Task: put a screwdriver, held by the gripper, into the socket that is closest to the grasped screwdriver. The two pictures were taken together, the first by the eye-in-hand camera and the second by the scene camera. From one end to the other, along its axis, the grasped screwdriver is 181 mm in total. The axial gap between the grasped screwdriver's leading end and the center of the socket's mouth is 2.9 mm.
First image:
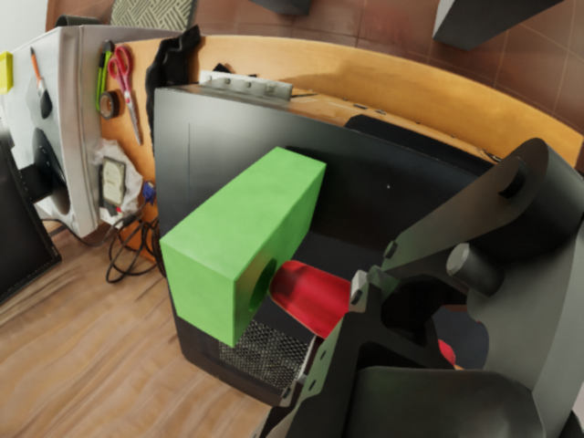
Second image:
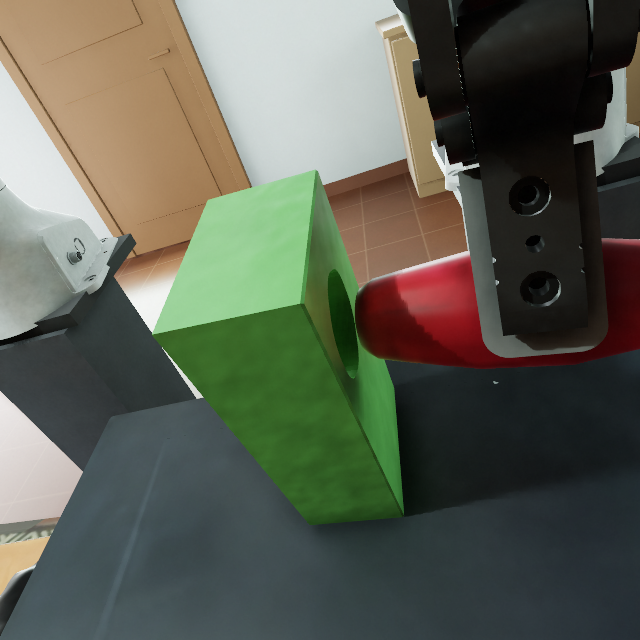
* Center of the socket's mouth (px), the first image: (263, 284)
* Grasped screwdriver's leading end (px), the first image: (274, 274)
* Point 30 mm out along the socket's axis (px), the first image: (323, 311)
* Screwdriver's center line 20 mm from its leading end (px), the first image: (312, 296)
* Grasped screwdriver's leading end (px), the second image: (359, 320)
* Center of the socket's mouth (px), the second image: (344, 323)
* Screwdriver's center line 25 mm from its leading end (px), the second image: (456, 310)
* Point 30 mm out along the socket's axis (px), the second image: (465, 299)
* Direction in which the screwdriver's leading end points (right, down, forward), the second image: [-0.92, 0.09, 0.37]
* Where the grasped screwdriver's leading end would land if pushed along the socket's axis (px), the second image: (349, 322)
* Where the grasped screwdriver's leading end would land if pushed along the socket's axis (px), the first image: (268, 272)
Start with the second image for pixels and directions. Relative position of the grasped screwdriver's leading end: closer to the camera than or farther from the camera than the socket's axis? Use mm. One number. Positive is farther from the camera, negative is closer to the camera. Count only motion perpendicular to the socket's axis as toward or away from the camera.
6.1
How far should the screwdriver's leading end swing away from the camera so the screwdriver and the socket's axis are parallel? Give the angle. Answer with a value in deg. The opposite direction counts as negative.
-7.1
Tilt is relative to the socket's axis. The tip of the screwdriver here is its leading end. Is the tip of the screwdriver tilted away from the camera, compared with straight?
Yes
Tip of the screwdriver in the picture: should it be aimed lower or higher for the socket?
lower
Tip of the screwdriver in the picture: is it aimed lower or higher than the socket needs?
higher
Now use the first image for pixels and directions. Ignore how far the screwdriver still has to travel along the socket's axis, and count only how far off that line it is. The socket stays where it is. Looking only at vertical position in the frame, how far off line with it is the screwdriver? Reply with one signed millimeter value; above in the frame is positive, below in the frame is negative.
+6.1 mm
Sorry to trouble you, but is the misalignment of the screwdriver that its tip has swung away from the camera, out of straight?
No
